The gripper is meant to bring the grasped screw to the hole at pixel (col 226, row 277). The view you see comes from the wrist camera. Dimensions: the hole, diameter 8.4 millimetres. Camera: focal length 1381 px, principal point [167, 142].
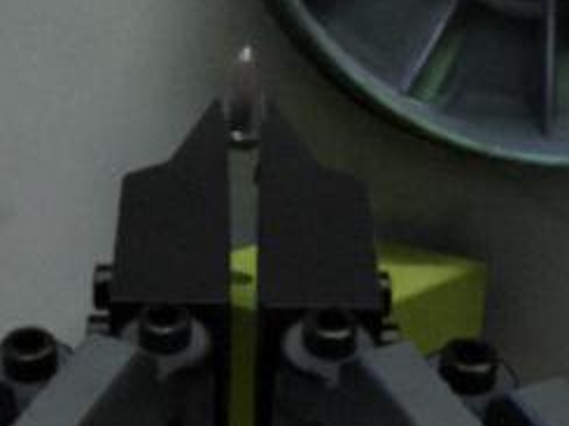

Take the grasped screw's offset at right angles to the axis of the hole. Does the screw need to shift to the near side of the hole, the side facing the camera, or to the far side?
far
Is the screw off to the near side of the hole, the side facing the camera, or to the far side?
near
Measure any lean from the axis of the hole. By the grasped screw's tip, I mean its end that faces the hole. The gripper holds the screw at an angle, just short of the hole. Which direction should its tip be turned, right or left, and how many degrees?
Right, 2 degrees
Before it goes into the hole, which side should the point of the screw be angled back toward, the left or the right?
It should be angled back toward the right.
